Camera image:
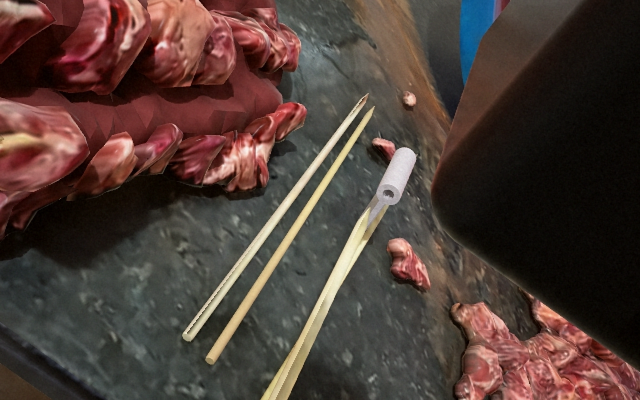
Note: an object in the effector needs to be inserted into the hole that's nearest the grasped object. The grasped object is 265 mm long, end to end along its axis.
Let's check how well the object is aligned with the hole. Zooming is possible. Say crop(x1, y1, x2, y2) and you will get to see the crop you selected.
crop(340, 160, 440, 260)
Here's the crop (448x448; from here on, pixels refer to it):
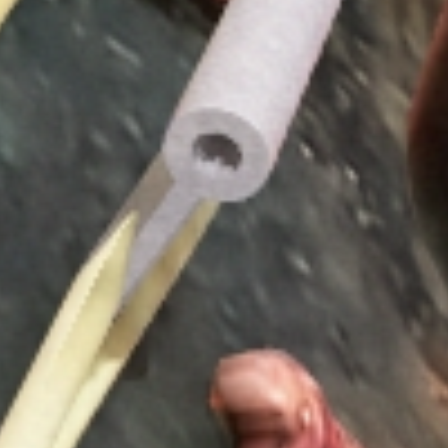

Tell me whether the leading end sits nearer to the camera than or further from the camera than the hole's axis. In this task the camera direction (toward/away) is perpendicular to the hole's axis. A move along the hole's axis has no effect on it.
nearer

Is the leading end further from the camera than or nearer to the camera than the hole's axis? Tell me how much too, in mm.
nearer, 1.9 mm

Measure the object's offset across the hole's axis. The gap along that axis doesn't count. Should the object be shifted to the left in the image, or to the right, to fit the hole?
It should be shifted to the right.

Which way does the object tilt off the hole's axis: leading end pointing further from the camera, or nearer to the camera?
further

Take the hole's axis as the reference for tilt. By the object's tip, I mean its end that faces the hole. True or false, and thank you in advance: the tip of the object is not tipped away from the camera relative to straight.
False
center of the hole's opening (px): (216, 155)
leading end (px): (134, 213)
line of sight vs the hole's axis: 34°
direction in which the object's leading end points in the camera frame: [0.30, -0.47, 0.83]
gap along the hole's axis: 18.0 mm
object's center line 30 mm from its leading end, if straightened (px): (49, 389)
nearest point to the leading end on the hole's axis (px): (174, 248)
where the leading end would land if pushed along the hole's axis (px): (178, 121)
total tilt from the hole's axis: 4°
